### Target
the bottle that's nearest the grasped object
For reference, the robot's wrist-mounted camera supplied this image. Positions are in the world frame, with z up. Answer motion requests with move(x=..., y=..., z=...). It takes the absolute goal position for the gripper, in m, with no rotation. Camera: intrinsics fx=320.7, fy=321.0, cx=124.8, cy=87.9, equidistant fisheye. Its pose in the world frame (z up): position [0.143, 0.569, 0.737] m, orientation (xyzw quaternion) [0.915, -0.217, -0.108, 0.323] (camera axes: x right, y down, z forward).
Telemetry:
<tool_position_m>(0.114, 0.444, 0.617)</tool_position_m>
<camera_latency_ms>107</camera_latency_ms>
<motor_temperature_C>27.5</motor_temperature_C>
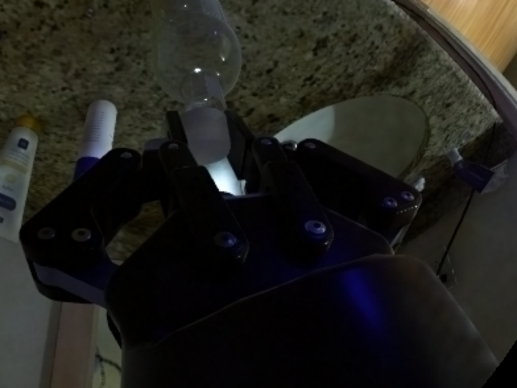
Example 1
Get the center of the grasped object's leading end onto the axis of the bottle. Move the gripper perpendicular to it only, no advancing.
move(x=0.119, y=0.447, z=0.617)
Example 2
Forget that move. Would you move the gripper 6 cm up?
move(x=0.114, y=0.444, z=0.677)
